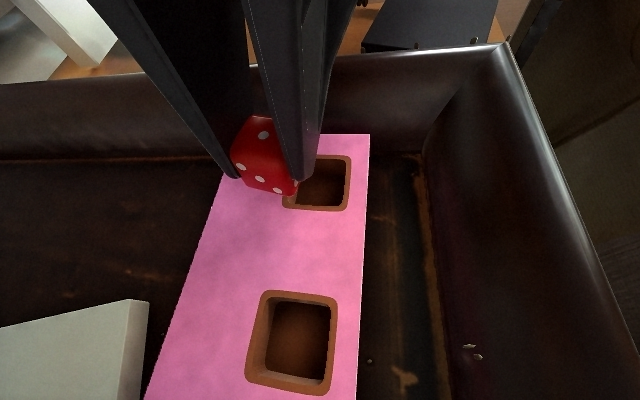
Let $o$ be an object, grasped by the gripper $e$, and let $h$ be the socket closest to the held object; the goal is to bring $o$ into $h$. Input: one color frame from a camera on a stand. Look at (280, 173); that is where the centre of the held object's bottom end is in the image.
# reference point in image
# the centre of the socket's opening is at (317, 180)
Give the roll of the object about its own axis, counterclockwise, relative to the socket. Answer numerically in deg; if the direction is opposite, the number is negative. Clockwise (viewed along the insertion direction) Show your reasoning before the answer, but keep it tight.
Across its leading end, its midline runs from (257, 168) to (303, 179)
Matched to the socket, that would run from (255, 172) to (305, 174)
So it's rolled about 11° clockwise
Final answer: -11
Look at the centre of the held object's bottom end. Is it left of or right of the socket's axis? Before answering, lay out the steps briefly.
Leading end at (280, 173), socket at (317, 180)
Gap along the axis ≈ 10.0 mm
Pushed straight in, it lands at (288, 191)
Its miss has a component of 30.3 px left
Scale that way ≈ 3.17 px/mm
Offset = 30.3 / 3.17 = 9.6 mm
Final answer: left
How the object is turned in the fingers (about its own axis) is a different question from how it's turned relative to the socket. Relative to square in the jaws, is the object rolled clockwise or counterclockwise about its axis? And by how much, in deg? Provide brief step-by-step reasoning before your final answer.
Across its leading end, its midline runs from (257, 168) to (303, 179)
Square in the fingers, that would run from (255, 173) to (305, 174)
So it's rolled about 12° clockwise
Final answer: 12° clockwise
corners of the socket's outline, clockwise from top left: (295, 158), (347, 159), (342, 207), (285, 204)
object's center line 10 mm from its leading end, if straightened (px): (268, 151)
